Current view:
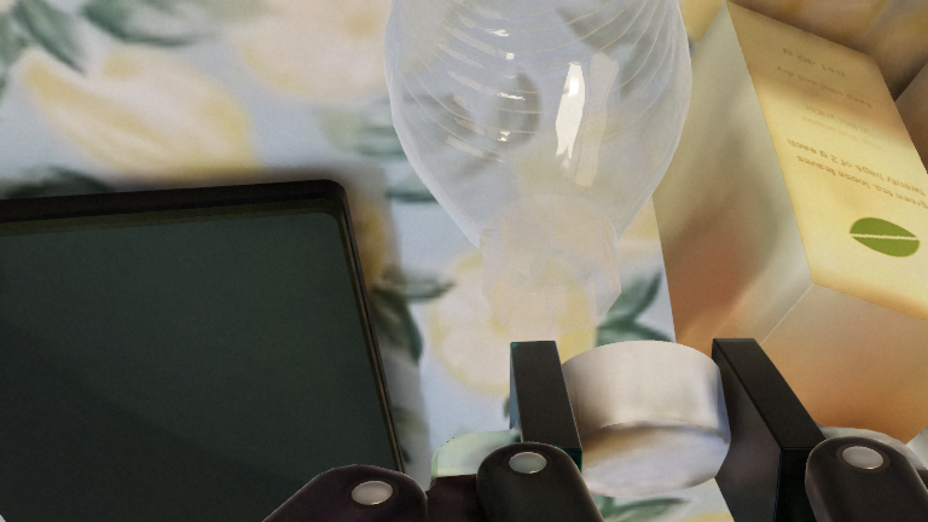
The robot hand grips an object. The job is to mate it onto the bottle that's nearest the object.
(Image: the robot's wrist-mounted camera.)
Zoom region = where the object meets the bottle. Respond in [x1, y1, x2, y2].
[470, 102, 890, 522]
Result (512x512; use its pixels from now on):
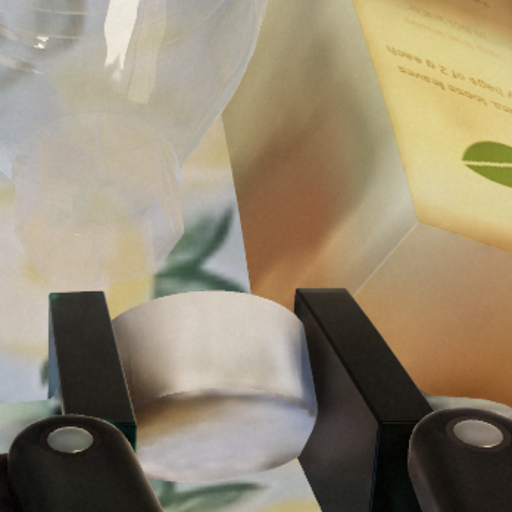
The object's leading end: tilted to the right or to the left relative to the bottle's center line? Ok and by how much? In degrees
0 degrees
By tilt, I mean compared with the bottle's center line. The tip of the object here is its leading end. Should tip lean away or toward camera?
away
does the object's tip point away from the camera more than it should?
no
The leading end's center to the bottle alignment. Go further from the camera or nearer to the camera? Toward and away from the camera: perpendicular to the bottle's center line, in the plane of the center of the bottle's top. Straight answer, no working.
nearer
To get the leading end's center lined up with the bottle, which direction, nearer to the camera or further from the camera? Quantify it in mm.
6.7 mm nearer
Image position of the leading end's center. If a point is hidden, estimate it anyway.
[197, 342]
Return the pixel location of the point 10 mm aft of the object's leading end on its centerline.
[206, 411]
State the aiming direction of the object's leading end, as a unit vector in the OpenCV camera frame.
[-0.01, -0.81, 0.58]
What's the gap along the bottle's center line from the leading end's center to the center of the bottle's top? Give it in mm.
15.1 mm
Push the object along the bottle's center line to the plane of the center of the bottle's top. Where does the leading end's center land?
[187, 258]
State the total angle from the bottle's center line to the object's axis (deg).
10
